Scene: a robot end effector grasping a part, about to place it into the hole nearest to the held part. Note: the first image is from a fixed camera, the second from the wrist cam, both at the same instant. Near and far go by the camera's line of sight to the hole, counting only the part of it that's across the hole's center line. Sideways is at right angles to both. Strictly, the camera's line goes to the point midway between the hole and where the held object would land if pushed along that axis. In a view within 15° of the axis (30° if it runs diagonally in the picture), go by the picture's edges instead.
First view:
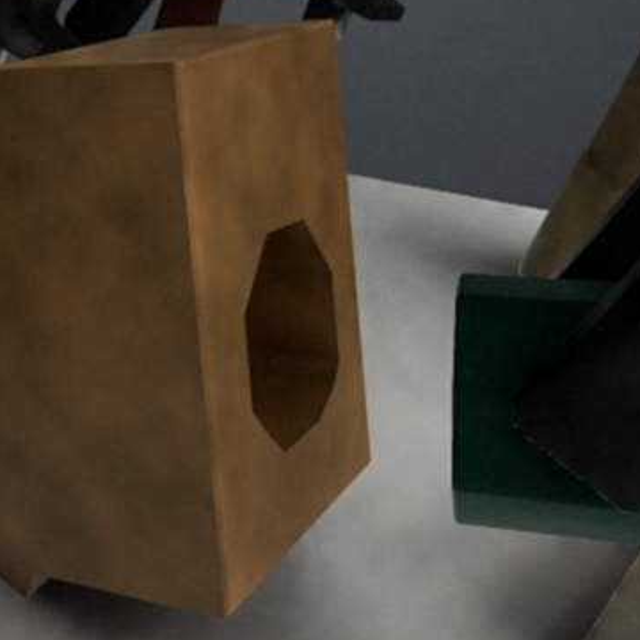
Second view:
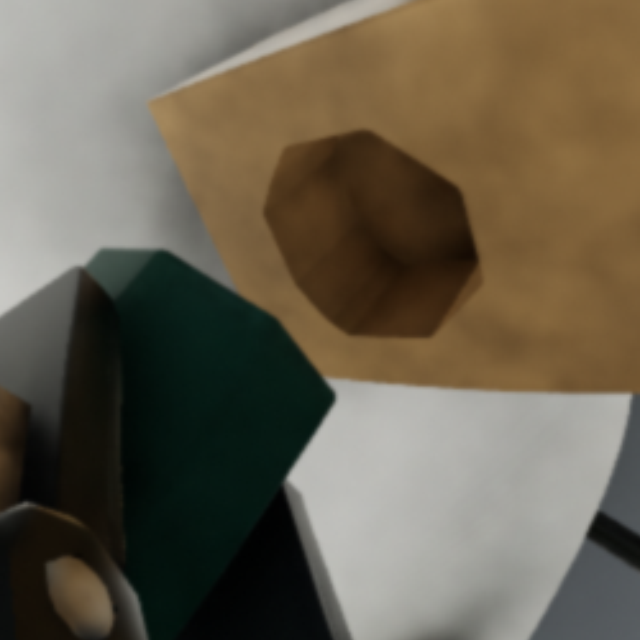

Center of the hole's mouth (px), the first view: (296, 332)
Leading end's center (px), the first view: (453, 393)
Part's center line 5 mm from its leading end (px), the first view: (485, 395)
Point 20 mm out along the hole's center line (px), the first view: (404, 342)
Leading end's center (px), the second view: (218, 339)
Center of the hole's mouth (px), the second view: (365, 249)
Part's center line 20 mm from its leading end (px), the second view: (132, 450)
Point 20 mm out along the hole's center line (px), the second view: (298, 322)
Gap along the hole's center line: 28.9 mm
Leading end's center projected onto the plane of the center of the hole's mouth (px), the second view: (326, 236)
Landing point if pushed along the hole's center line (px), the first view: (292, 374)

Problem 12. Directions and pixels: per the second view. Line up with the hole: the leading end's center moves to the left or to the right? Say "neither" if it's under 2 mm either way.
Right

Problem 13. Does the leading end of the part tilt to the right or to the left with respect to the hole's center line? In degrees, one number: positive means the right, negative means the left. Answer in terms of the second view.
-10

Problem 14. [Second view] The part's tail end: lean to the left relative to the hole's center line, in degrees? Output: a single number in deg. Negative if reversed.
-10

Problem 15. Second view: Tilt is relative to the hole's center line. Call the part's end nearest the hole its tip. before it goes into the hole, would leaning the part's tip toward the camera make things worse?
yes

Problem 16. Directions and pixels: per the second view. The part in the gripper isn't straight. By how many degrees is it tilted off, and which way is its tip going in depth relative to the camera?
11°, tip toward the camera

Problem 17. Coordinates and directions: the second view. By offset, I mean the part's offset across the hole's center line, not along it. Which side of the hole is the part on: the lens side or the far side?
the far side

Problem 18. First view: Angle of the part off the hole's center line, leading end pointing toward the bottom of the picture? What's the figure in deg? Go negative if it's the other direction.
1

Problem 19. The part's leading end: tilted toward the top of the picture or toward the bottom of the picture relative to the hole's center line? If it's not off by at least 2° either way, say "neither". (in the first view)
neither
